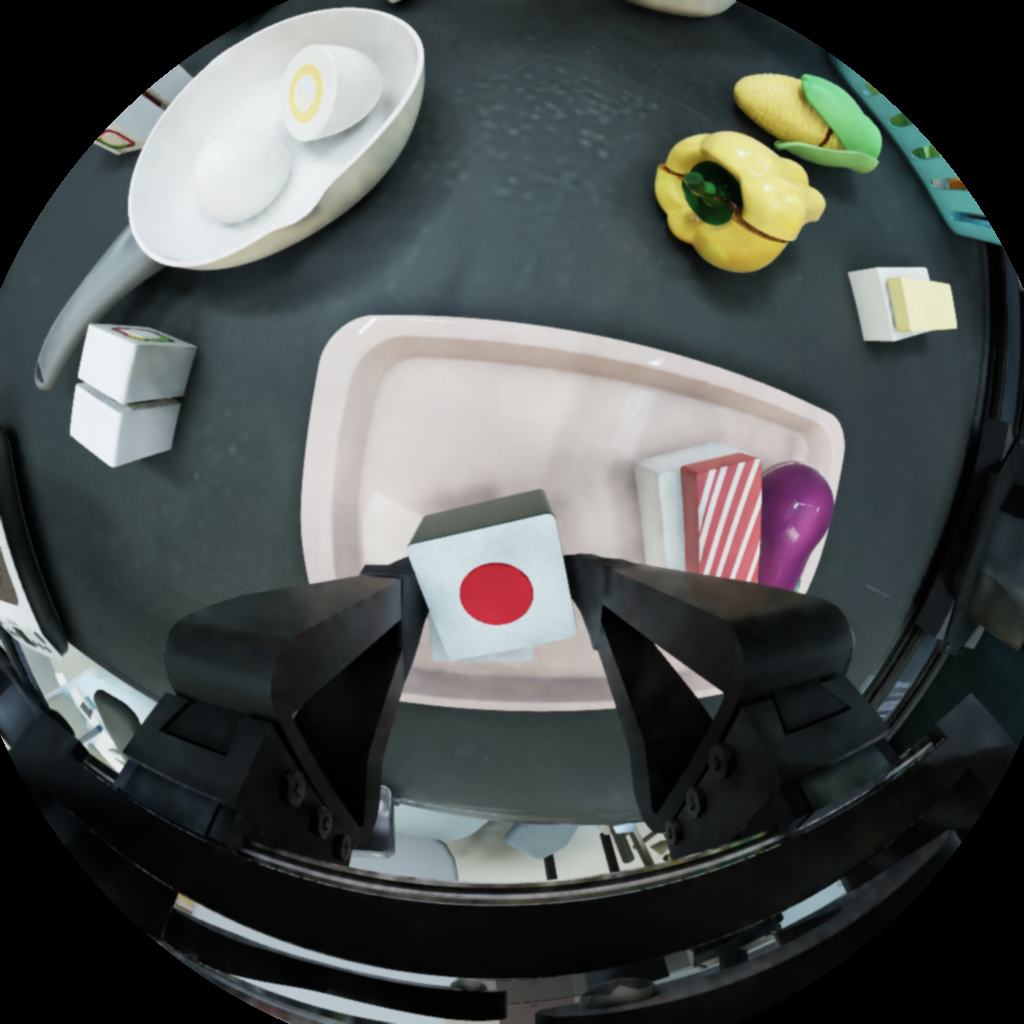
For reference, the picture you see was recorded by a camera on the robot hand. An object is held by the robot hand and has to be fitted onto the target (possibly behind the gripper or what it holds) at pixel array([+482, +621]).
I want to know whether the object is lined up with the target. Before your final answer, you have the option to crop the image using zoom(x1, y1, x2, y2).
zoom(260, 350, 680, 770)
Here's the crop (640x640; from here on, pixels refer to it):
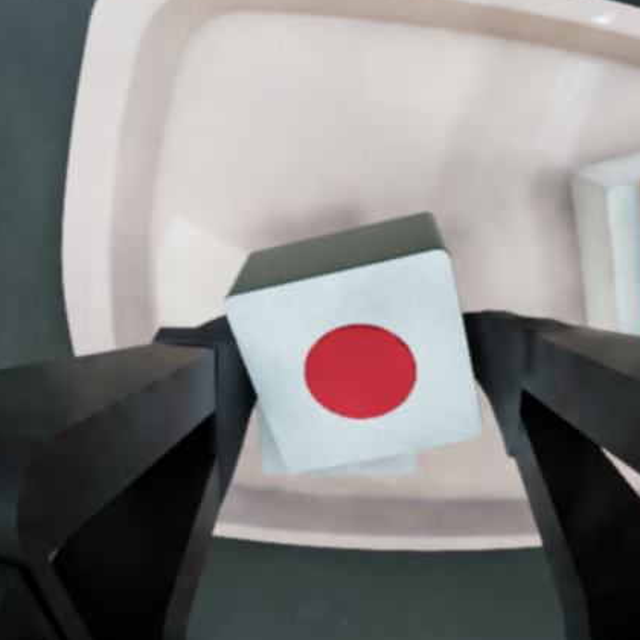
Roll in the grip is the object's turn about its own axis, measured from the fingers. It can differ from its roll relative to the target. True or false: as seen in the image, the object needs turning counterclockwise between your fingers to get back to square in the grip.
False
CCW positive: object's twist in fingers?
+13°
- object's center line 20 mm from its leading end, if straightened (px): x=366, y=368
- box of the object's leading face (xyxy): [244, 208, 467, 409]
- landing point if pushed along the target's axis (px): x=360, y=311
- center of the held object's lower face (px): x=361, y=317
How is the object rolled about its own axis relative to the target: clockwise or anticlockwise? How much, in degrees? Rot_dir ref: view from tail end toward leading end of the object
anticlockwise, 16 deg
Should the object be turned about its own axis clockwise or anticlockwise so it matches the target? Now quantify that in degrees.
clockwise, 16 deg
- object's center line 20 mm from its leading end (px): x=360, y=370
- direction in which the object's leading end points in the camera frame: [-0.03, -0.33, 0.94]
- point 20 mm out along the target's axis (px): x=341, y=471
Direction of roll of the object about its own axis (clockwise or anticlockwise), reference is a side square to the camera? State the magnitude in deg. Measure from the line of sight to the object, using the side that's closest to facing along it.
anticlockwise, 15 deg
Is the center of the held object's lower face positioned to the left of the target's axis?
no
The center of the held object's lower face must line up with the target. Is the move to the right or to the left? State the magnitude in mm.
left, 5.6 mm
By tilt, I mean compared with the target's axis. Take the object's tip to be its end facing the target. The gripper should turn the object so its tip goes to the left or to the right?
So the tip goes to the left.
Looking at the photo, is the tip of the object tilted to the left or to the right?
To the right.
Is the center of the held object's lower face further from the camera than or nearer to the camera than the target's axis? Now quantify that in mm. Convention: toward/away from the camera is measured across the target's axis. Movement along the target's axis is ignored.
nearer, 24.3 mm
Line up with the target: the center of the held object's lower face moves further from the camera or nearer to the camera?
further
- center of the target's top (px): x=339, y=413
